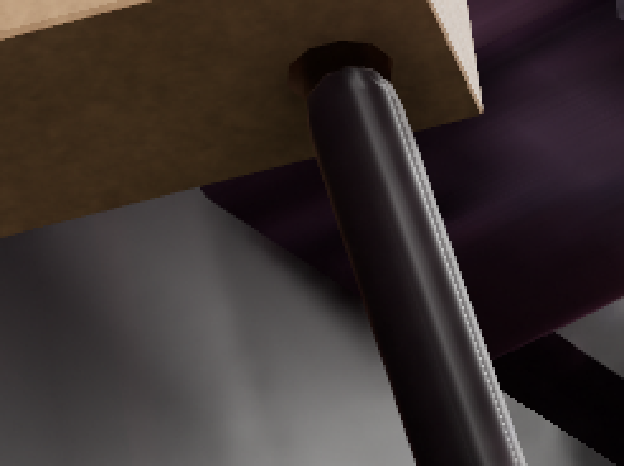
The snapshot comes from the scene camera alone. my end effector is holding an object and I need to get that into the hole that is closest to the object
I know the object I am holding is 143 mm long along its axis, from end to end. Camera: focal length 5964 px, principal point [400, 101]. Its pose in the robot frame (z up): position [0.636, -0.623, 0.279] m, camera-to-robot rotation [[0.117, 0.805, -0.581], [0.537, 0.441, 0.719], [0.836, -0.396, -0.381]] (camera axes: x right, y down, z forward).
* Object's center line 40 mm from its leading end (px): [450, 402]
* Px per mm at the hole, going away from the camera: 6.4
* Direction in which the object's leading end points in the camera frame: [-0.23, -0.67, 0.71]
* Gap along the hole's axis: 2.1 mm
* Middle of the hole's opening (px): [339, 73]

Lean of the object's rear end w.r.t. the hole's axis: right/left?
Right

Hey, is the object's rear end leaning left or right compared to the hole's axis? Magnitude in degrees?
Right, 7 deg

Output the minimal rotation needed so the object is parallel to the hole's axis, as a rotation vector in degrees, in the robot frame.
[0, 11, 5]

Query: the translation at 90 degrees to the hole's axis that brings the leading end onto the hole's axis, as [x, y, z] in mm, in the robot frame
[0.0, -0.6, -0.1]

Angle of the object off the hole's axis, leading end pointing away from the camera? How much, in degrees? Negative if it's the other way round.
+10

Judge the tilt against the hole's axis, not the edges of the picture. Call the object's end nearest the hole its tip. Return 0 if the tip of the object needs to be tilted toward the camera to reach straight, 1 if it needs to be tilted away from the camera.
0
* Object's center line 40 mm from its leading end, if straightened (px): [398, 461]

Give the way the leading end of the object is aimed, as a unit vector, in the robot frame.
[-0.98, 0.09, -0.20]
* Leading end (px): [346, 94]
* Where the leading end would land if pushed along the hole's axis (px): [344, 75]

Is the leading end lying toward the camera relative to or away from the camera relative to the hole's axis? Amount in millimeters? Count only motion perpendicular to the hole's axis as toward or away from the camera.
Away, 0.5 mm
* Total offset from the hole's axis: 0.6 mm
